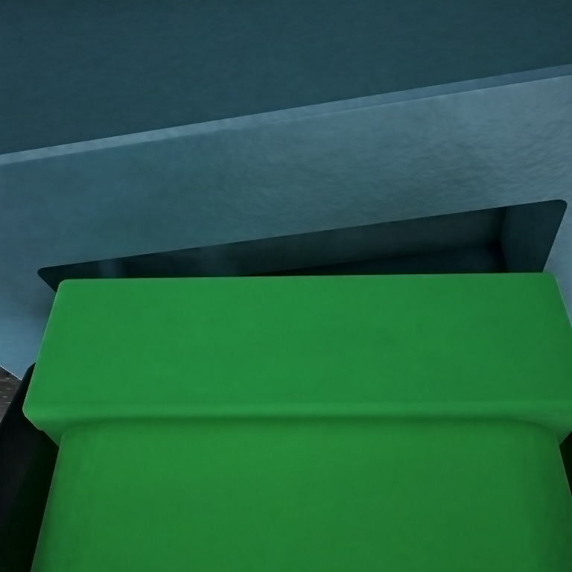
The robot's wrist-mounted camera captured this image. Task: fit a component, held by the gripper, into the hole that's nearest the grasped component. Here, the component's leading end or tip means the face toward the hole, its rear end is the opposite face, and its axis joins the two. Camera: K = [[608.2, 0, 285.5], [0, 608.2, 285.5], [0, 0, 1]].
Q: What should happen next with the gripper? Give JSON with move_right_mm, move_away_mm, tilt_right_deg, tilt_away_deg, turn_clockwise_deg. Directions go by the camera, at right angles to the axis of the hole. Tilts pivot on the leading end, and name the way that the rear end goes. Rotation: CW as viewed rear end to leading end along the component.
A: {"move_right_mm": 0.5, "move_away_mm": -2.0, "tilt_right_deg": 3, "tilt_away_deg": 5, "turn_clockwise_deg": -8}

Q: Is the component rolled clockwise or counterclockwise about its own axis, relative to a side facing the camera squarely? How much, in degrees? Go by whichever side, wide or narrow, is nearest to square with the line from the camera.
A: counterclockwise, 1°
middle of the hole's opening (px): (306, 302)
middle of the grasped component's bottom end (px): (305, 337)
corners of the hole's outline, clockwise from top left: (32, 269), (570, 197), (521, 328), (135, 369)
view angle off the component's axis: 60°
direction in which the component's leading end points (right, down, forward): [0.01, -0.82, 0.58]
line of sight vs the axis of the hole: 61°
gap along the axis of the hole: 5 mm
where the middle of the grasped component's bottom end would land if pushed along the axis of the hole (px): (303, 308)
